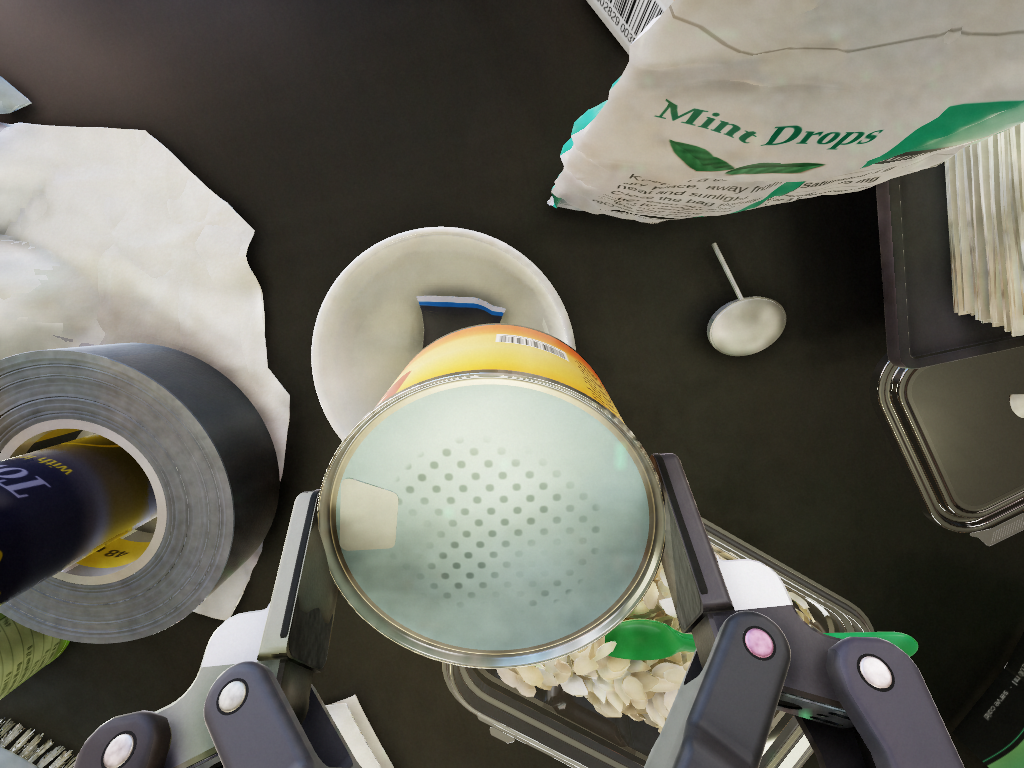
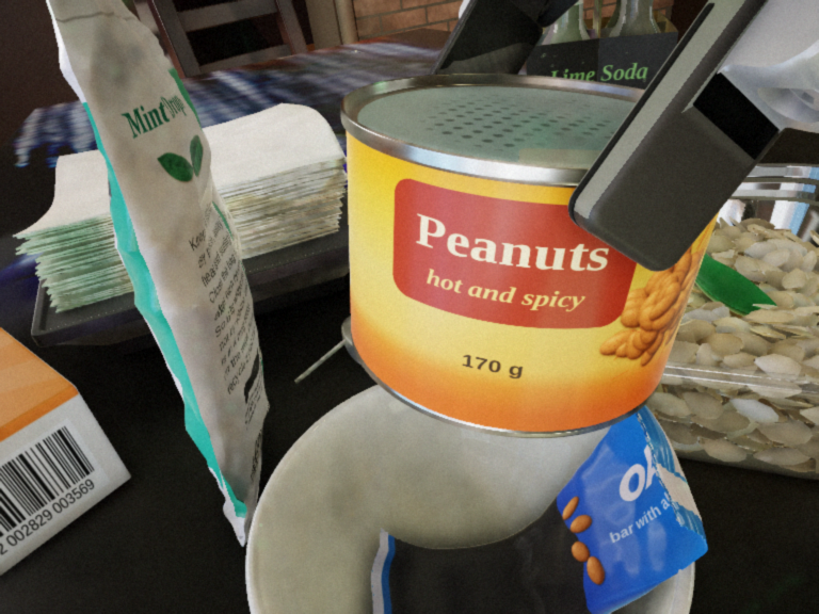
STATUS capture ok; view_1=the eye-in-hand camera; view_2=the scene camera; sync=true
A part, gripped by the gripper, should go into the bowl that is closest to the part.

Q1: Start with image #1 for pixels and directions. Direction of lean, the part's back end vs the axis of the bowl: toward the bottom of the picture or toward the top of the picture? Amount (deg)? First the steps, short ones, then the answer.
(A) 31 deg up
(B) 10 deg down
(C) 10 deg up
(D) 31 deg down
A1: Leading end at [499, 435]
50 mm back along its center line: [493, 516]
If it were straight, that would be at [493, 486]
The difference has a component of 31.0 px toward the bottom of the picture
At about 3.6 px/mm, that's 31.0 / 3.6 = 8.6 mm
Its back end leans asin(8.6 / 50) = 10° that way, so its leading end points toward the top of the picture
Answer: B

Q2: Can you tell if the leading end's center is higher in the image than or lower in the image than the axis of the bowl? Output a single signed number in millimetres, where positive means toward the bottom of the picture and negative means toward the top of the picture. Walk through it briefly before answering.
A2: Leading end at [499, 435], bowl at [443, 364]
Gap along the axis ≈ 35.2 mm
Pushed straight in, it lands at [501, 414]
Its miss has a component of 49.9 px toward the bottom of the picture
Scale that way ≈ 2.24 px/mm
Offset = 49.9 / 2.24 = 22.3 mm
Answer: 22.3

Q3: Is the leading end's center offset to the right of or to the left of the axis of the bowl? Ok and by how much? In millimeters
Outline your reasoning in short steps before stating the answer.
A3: Leading end at [499, 435], bowl at [443, 364]
Gap along the axis ≈ 35.2 mm
Pushed straight in, it lands at [501, 414]
Its miss has a component of 57.9 px to the right
Scale that way ≈ 2.27 px/mm
Offset = 57.9 / 2.27 = 25.5 mm
Answer: Right, 25.5 mm
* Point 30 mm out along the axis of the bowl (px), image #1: [431, 373]
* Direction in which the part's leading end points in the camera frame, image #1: [0.00, -0.32, 0.95]
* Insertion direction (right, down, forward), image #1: [0.01, -0.15, 0.99]
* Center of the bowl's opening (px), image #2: [457, 502]
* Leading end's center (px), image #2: [502, 329]
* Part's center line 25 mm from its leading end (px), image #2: [514, 247]
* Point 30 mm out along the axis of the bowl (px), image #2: [446, 424]
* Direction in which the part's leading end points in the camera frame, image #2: [-0.04, 0.85, 0.53]
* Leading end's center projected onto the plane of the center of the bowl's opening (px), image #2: [507, 419]
